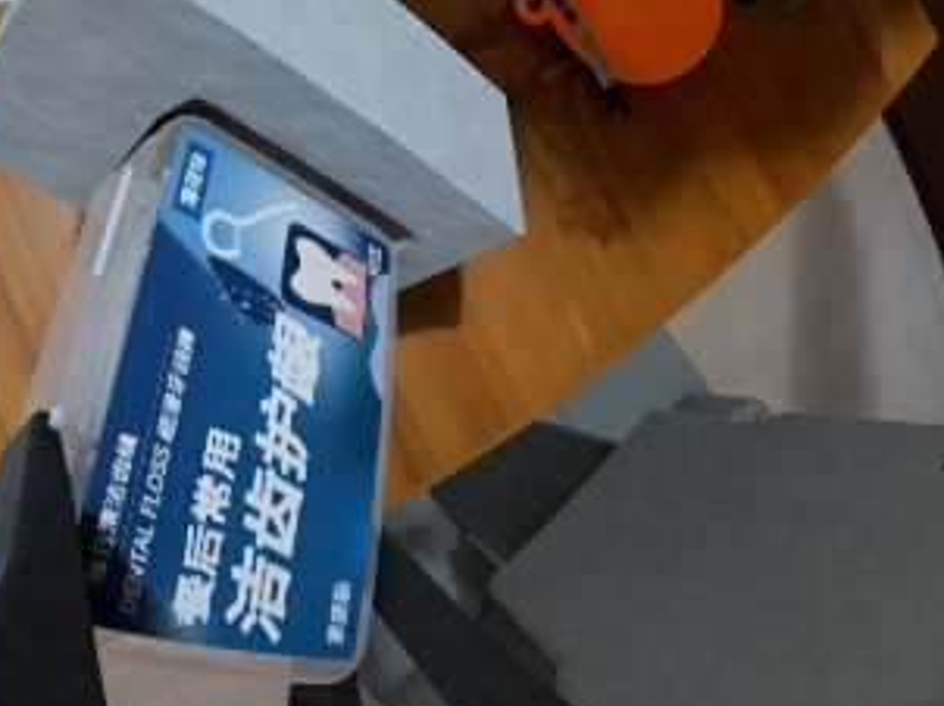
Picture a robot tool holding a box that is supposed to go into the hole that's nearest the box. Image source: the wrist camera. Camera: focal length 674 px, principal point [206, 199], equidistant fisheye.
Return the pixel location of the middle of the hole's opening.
[267, 205]
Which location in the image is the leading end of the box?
[252, 201]
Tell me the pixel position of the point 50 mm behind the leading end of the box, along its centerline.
[212, 435]
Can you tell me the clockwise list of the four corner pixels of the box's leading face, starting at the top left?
[113, 175], [190, 105], [389, 227], [297, 273]
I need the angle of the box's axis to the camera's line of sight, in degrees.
54.6°
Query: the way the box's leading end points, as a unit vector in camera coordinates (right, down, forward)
[0.17, -0.80, 0.57]
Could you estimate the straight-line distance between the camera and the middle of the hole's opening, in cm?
14.3 cm
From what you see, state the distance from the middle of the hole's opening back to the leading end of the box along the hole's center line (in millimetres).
1.6 mm
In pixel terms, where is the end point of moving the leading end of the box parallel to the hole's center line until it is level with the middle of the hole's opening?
[253, 195]
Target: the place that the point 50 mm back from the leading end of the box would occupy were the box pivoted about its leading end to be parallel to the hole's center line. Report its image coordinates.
[211, 434]
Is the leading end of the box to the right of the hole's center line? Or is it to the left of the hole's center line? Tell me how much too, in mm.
left, 3.3 mm
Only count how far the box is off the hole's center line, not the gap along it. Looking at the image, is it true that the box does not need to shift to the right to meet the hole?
No
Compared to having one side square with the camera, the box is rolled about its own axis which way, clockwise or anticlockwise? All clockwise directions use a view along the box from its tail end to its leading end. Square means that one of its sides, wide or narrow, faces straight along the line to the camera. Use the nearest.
clockwise
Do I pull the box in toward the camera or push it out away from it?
Push it out away from the camera, 2.7 mm.
